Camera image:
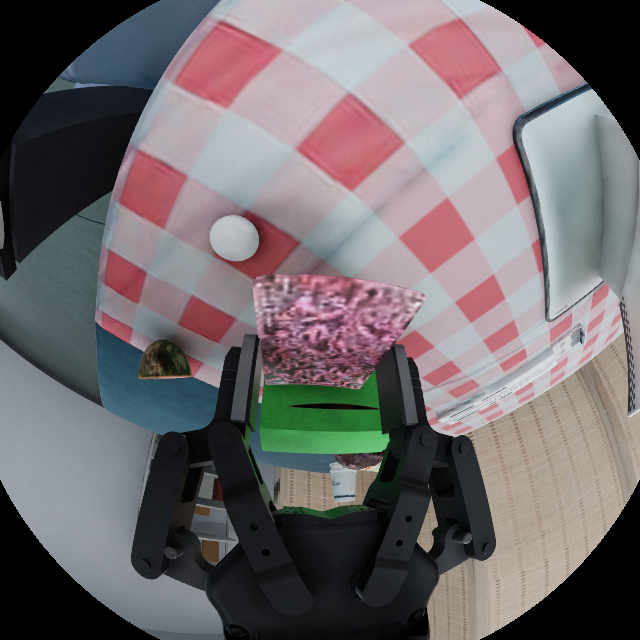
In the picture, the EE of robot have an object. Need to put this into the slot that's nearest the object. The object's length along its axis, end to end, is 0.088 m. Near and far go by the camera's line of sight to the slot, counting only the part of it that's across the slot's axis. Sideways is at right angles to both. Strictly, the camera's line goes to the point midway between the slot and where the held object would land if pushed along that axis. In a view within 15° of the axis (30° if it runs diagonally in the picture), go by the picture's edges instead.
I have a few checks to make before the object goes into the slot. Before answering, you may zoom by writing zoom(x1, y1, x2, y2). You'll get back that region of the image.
zoom(230, 200, 490, 460)
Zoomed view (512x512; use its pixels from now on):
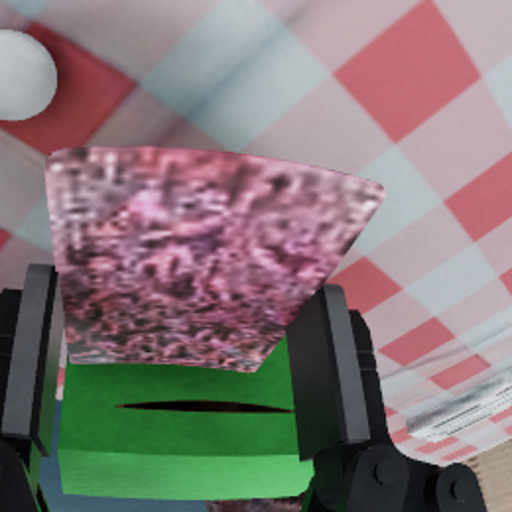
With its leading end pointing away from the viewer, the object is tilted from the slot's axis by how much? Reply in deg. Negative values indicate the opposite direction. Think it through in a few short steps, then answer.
Leading end at [163, 366]
50 mm back along its center line: [189, 284]
If it were straight, that would be at [197, 259]
The difference has a component of 24.5 px toward the viewer
At about 3.41 px/mm, that's 24.5 / 3.41 = 7.2 mm
Its rear end leans asin(7.2 / 50) = 8° that way, so its leading end points away from the viewer
Answer: 8
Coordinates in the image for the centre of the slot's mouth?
[209, 406]
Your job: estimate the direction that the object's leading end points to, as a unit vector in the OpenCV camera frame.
[-0.14, 0.59, 0.80]
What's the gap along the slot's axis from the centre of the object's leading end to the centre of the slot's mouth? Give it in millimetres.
17.4 mm
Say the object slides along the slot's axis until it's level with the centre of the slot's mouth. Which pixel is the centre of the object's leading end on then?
[155, 391]
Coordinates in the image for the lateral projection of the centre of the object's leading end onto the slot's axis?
[222, 383]
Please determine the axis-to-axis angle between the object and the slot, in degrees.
8°
